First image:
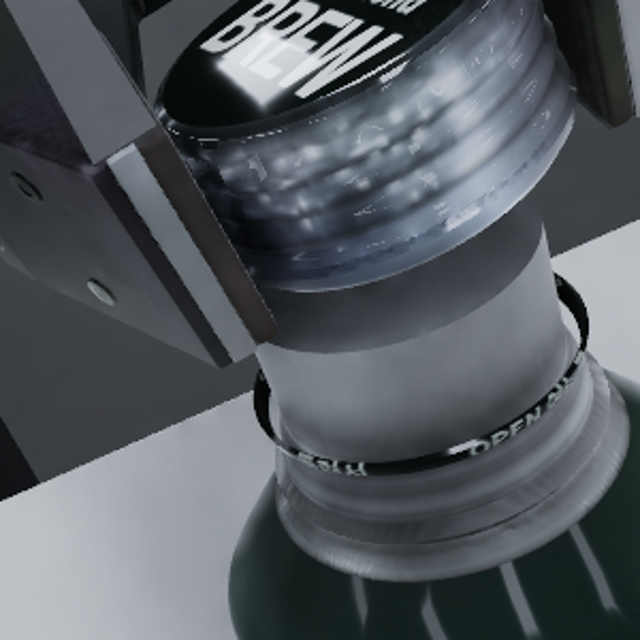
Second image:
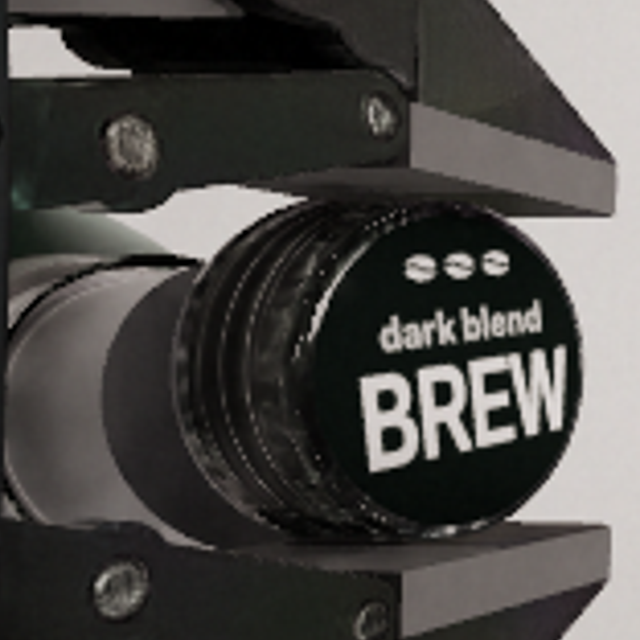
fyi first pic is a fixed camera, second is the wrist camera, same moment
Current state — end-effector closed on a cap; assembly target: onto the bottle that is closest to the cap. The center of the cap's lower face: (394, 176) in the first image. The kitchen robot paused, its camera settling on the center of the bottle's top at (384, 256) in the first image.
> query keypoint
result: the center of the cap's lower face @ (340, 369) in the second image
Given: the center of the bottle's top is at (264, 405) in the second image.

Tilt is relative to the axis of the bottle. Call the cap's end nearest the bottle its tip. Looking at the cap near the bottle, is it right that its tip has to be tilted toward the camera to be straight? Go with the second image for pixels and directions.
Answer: Yes
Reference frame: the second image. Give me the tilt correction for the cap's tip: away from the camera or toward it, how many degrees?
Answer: Toward the camera, 2°
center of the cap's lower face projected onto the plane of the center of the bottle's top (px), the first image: (416, 252)
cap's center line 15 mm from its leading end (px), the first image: (335, 43)
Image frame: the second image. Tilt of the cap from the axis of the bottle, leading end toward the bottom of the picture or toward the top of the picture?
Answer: up
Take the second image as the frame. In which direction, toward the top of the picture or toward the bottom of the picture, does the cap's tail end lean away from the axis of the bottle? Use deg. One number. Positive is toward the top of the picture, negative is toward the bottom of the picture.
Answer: -8
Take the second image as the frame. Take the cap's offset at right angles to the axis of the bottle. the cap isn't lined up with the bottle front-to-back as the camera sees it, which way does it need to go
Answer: forward, toward the camera
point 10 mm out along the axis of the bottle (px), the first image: (360, 173)
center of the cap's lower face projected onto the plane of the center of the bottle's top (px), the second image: (280, 379)
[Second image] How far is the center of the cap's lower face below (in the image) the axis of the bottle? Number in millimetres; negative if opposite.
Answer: -2.5
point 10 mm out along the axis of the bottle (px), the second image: (331, 393)
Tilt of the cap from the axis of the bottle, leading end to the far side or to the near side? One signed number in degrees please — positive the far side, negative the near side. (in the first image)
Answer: 1
